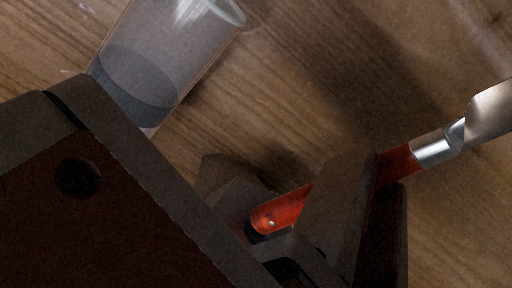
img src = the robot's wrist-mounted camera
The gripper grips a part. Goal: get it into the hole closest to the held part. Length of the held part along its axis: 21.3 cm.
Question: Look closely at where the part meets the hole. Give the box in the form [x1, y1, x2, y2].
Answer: [230, 160, 330, 260]
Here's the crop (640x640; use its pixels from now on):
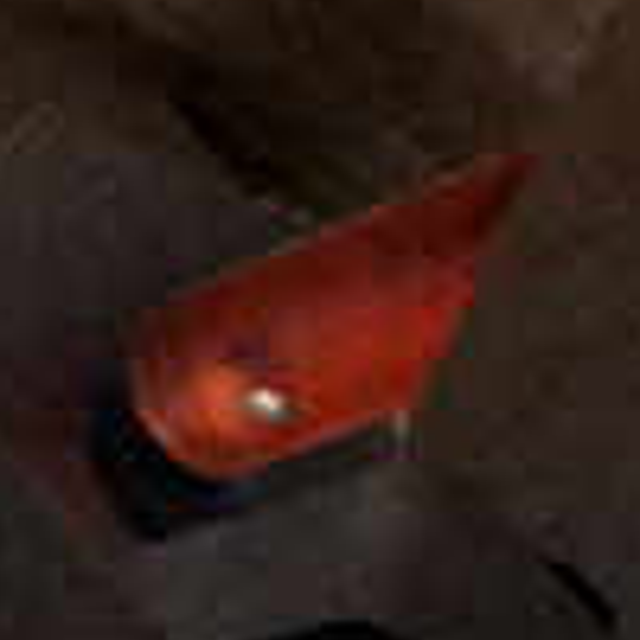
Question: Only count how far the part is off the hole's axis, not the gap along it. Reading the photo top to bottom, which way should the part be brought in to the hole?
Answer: Toward the bottom
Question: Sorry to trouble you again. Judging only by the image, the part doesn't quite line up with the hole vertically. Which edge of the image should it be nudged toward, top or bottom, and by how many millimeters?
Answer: Bottom, 4.2 mm
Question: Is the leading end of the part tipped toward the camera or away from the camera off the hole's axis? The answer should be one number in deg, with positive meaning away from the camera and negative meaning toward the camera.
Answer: -8
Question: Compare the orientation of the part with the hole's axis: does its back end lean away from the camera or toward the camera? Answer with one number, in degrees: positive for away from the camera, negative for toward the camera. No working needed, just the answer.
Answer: 8
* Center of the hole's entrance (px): [171, 458]
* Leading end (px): [161, 404]
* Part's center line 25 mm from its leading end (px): [399, 303]
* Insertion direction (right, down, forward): [-0.61, 0.41, 0.68]
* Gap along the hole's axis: 1.5 mm
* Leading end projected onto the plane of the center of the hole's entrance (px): [149, 409]
